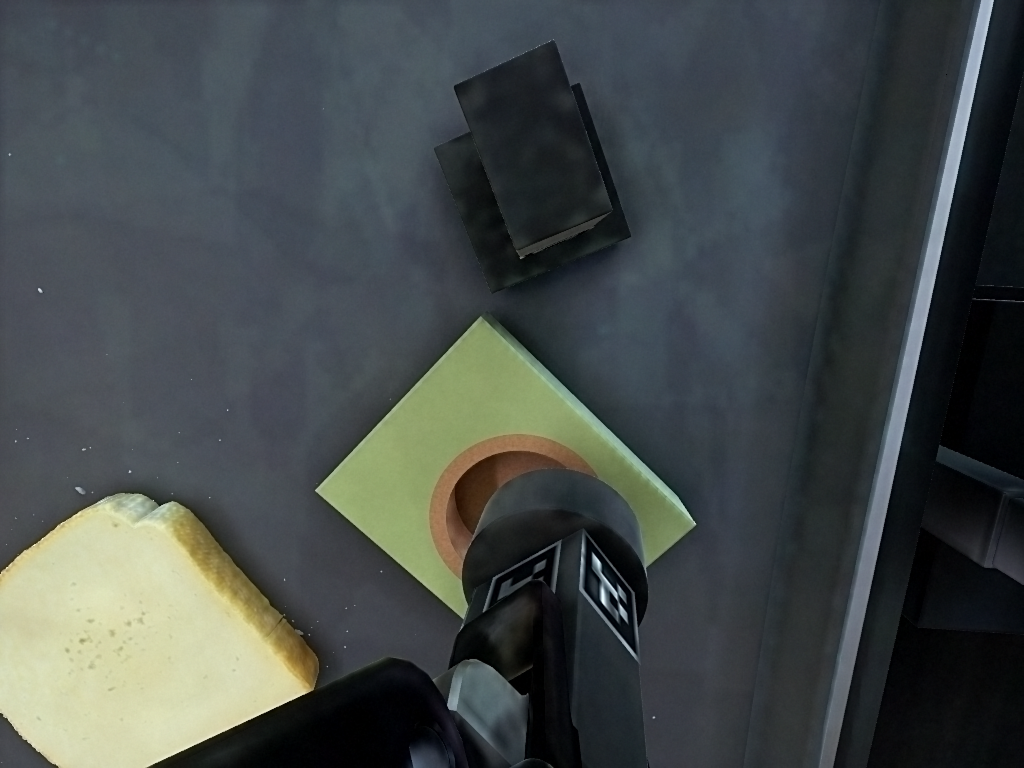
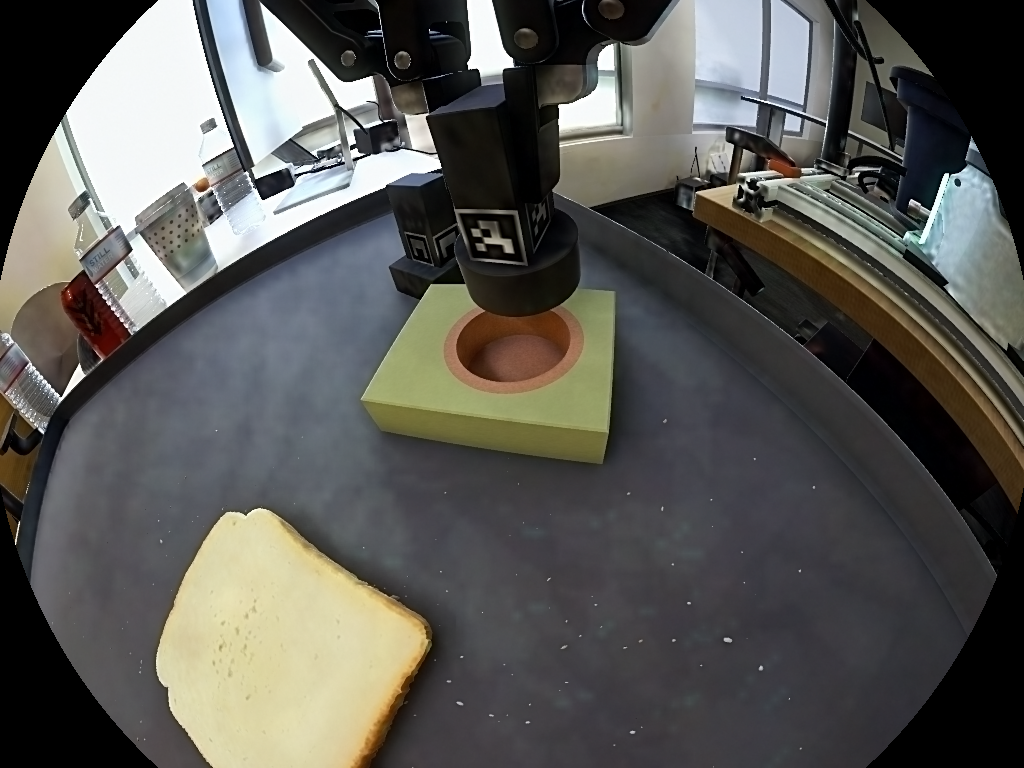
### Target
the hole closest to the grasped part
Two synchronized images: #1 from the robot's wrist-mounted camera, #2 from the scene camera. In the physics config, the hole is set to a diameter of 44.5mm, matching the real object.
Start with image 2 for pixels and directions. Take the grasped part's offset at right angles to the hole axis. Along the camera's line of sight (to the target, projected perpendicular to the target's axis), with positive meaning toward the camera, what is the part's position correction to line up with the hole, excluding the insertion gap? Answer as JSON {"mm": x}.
{"mm": 9.8}

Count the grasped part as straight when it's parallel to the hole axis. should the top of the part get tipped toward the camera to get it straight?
no

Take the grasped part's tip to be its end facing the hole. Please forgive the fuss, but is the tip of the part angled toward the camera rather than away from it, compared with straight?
No

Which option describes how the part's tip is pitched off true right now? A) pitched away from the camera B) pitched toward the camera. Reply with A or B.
A

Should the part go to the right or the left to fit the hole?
It should go to the left.

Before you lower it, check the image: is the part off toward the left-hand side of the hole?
No

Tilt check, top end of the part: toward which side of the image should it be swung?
Right
